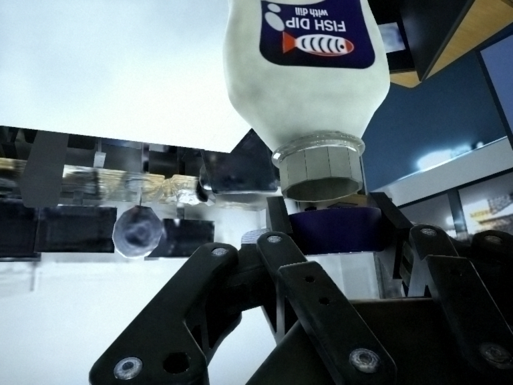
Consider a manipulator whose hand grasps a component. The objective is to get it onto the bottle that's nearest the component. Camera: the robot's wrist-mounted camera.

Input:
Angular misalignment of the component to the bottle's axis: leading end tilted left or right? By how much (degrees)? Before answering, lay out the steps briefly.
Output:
Leading end at [330, 213]
10 mm back along its center line: [332, 237]
If it were straight, that would be at [332, 237]
The difference has a component of 0.8 px left
At about 2.45 px/mm, that's 0.8 / 2.45 = 0.3 mm
Its tail end leans asin(0.3 / 10) = 2° that way, so its leading end points right
Answer: 2 degrees right
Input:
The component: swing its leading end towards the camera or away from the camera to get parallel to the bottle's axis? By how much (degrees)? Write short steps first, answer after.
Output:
If it were straight, the component would be seen about 77° from end-on
It's seen about 83° from end-on
Its tail end leans 83 - 77 = 6° away from the camera, so its leading end points towards the camera
Answer: 6 degrees away
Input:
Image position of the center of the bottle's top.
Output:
[322, 190]
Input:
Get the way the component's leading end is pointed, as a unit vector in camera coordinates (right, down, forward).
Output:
[-0.05, -0.98, 0.19]
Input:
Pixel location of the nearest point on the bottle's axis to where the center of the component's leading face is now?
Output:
[324, 214]
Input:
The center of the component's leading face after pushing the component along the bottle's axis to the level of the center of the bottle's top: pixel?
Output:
[327, 189]
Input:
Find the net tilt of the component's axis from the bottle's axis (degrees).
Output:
6
